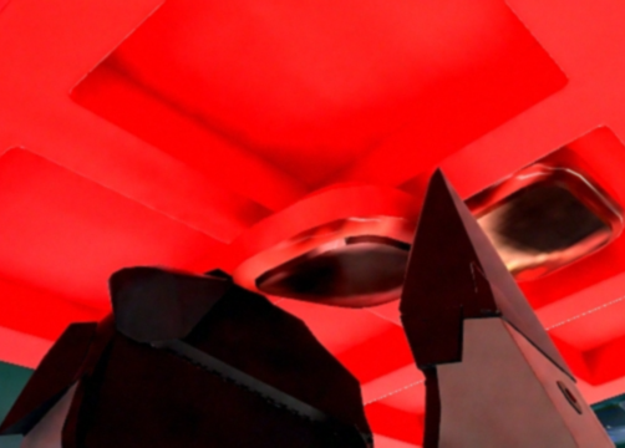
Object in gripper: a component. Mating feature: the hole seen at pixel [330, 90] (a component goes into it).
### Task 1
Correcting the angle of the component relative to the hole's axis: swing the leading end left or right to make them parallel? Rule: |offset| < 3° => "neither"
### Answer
neither
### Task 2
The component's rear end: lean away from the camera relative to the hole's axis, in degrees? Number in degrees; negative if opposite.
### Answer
+13
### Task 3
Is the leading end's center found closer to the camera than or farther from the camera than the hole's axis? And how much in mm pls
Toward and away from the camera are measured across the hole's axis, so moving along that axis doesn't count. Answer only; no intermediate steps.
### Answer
26.3 mm farther
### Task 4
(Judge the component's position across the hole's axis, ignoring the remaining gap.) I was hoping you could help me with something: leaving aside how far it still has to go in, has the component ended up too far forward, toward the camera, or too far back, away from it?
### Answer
back
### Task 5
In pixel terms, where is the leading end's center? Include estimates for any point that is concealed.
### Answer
x=353, y=228
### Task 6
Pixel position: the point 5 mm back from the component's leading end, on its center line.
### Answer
x=358, y=255
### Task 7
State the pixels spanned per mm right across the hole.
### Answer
6.9
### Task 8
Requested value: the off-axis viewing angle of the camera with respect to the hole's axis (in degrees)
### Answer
42
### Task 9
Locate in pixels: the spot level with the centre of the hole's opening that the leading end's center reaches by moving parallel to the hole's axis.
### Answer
x=348, y=200
